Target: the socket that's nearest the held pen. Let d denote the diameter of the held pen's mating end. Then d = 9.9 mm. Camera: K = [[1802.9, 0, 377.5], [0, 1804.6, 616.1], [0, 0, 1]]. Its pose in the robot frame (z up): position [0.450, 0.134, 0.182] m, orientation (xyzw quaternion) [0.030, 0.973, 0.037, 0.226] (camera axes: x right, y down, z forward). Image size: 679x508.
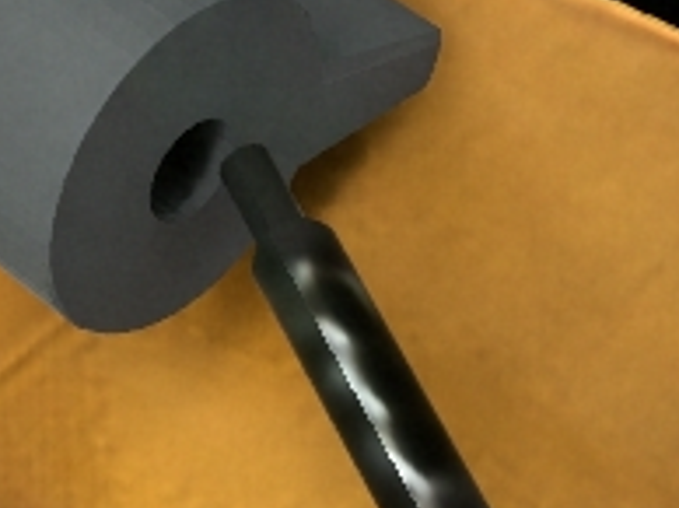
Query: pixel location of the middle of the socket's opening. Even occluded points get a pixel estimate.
(192, 171)

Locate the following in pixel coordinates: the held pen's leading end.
(243, 163)

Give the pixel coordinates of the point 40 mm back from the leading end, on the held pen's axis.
(404, 456)

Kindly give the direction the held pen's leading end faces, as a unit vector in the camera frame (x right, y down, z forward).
[-0.44, -0.83, 0.34]

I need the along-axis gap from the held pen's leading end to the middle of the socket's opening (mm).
4 mm

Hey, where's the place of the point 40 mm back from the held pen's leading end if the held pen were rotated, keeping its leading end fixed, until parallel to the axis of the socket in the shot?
(523, 363)

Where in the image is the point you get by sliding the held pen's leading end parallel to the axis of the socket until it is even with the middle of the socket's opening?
(219, 146)

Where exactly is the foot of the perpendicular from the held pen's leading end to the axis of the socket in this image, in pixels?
(216, 189)

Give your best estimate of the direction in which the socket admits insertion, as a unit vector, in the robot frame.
[0.78, -0.63, 0.00]

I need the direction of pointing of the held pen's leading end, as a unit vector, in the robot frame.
[0.51, -0.84, -0.18]

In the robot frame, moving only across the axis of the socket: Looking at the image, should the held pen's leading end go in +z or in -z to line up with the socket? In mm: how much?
+z, 3 mm

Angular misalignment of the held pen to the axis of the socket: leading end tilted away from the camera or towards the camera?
Away

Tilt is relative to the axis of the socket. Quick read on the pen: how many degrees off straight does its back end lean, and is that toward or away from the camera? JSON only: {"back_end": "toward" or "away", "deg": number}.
{"back_end": "toward", "deg": 7}

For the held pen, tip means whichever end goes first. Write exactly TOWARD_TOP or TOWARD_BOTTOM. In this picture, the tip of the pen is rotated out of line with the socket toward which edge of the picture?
TOWARD_TOP

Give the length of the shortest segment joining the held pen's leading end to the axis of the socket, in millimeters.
4 mm
